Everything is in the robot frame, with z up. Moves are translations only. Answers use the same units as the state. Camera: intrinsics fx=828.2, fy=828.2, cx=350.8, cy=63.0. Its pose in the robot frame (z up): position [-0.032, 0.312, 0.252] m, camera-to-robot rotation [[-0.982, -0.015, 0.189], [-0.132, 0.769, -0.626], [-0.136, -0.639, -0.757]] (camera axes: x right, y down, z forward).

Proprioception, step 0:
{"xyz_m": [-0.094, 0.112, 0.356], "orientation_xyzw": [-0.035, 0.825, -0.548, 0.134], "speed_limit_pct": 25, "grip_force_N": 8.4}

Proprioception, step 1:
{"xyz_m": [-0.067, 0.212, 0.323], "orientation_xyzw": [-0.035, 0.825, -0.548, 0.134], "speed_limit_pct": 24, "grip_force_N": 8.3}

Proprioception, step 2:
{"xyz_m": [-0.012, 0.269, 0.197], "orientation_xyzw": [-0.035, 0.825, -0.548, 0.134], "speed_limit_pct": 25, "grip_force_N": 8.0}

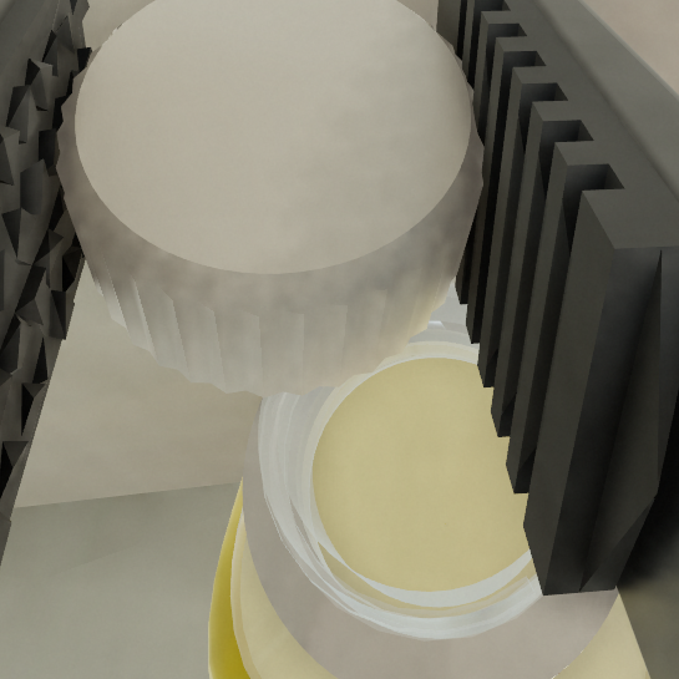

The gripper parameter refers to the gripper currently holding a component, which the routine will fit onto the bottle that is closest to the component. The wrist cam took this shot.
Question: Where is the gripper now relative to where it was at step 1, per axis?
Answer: [0.055, 0.057, -0.126]
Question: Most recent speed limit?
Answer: 25%
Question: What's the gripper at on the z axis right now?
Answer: 0.197
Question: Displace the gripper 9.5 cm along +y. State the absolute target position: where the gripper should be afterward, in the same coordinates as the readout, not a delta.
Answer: [-0.012, 0.364, 0.197]
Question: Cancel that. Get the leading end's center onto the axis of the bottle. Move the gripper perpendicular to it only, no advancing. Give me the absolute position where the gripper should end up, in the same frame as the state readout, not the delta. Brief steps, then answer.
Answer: Now at [-0.012, 0.269, 0.197]
Move by [-0.012, 0.013, 0.000]
x: -0.012 - 0.012 = -0.024
y: 0.269 + 0.013 = 0.282
z: 0.197 + 0.000 = 0.197
So: [-0.024, 0.282, 0.197]
